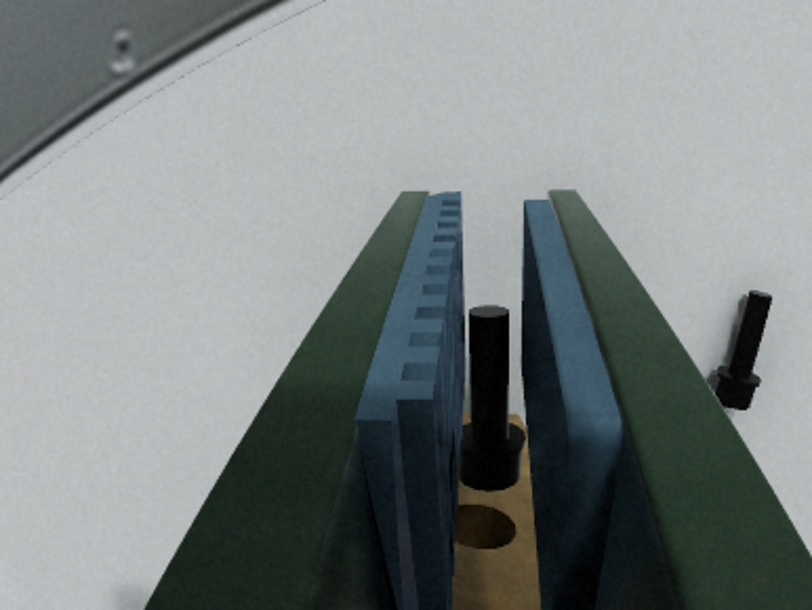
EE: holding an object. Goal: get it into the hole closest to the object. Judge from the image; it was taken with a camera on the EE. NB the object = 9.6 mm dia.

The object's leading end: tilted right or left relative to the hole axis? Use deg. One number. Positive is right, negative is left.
9
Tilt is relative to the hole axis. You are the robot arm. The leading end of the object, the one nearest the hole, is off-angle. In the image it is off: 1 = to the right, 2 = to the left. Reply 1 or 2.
1
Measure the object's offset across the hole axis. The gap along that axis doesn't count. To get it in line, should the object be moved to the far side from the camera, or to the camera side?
To the far side from the camera, 2.6 mm.
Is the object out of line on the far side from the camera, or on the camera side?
On the camera side, 2.6 mm.
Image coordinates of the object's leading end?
(489, 475)
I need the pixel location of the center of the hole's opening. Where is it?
(478, 525)
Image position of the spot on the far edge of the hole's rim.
(482, 504)
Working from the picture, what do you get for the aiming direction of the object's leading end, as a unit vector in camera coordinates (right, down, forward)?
[0.01, 0.96, 0.28]
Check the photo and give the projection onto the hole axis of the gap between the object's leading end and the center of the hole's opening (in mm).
10.4 mm
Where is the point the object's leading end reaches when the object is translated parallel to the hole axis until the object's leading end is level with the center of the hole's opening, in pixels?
(478, 535)
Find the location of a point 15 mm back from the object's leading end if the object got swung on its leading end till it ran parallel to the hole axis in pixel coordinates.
(507, 373)
